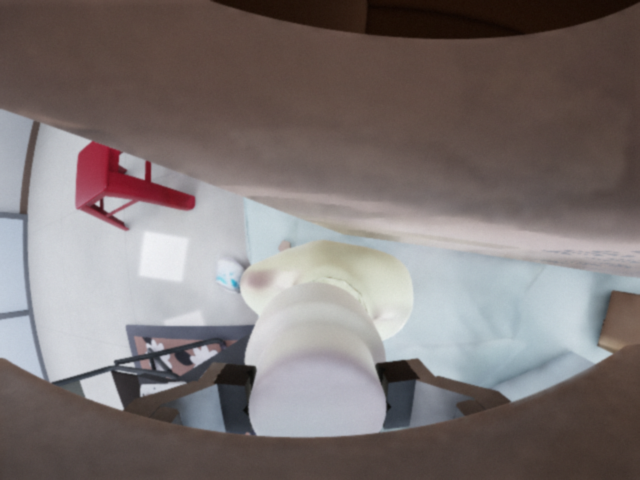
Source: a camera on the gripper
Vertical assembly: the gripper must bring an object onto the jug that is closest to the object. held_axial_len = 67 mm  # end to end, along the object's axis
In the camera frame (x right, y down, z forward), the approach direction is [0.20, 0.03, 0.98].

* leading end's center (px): (314, 337)
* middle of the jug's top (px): (327, 317)
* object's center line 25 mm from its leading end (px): (315, 358)
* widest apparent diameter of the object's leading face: 114 px
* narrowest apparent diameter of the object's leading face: 104 px
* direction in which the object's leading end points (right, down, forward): [-0.03, 0.00, 1.00]
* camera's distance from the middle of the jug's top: 17.7 cm
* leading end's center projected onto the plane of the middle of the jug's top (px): (328, 318)
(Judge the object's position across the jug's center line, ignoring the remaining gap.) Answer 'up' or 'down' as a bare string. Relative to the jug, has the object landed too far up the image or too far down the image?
down
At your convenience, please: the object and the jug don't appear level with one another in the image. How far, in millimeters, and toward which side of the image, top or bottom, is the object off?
Toward the bottom, 1.0 mm
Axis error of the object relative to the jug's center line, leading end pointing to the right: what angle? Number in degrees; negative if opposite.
-13
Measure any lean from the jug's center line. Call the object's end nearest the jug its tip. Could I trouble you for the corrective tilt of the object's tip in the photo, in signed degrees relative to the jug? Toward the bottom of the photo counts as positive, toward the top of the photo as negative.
+2°
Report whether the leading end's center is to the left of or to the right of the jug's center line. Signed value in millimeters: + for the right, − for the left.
0.6
